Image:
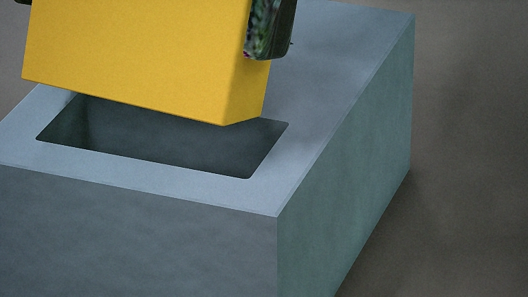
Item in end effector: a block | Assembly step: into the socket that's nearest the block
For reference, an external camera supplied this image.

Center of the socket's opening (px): [162, 131]
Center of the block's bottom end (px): [141, 97]
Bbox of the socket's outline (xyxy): [33, 86, 290, 179]
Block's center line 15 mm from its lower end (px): [150, 45]
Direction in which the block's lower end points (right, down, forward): [-0.17, 0.97, 0.17]
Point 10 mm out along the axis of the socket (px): [161, 100]
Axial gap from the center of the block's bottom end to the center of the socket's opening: 10.4 mm
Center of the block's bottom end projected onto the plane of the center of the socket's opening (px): [143, 129]
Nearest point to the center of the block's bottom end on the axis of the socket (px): [161, 98]

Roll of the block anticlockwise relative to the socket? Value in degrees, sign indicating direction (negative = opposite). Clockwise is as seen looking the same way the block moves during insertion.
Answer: -1

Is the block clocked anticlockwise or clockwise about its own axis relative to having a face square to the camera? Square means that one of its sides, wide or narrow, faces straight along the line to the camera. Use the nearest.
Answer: Clockwise

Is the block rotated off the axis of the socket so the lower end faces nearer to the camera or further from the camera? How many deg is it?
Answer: 19° nearer

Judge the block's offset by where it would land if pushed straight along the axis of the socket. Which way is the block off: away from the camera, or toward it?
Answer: away

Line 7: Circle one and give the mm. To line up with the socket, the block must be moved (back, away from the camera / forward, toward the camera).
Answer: Forward, toward the camera, 1.2 mm
